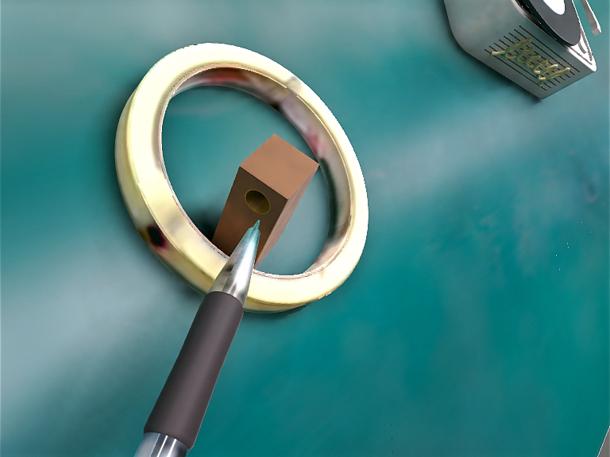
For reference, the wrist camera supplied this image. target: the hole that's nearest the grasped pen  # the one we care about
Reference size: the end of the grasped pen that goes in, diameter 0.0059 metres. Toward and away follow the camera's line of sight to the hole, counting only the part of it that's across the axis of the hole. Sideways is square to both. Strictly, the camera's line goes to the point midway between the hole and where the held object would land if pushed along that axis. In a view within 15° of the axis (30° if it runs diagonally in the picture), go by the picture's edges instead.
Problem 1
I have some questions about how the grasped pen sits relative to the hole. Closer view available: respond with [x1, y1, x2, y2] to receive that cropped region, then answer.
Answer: [200, 150, 380, 330]
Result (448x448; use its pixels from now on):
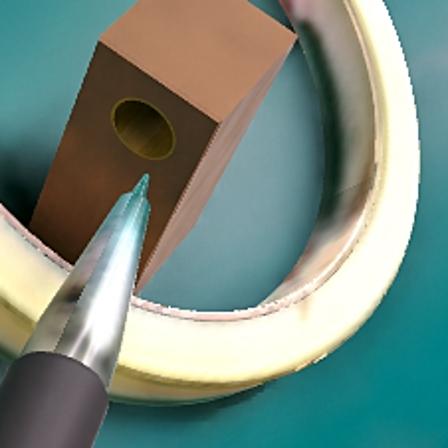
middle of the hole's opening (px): (143, 129)
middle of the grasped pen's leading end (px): (146, 176)
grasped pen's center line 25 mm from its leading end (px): (64, 371)
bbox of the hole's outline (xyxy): [113, 100, 173, 157]
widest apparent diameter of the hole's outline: 69 px
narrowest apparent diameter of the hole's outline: 45 px
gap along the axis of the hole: 7.4 mm
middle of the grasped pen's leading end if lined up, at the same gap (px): (106, 167)
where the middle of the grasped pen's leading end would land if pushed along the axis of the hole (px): (182, 136)
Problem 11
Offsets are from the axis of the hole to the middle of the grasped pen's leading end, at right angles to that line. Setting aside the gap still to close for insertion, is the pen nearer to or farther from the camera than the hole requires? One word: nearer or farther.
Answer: nearer
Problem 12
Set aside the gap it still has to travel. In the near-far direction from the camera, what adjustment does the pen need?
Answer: Move it farther from the camera.
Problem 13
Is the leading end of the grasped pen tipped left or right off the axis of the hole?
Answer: left
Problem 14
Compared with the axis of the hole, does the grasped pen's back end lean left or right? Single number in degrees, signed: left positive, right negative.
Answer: -15
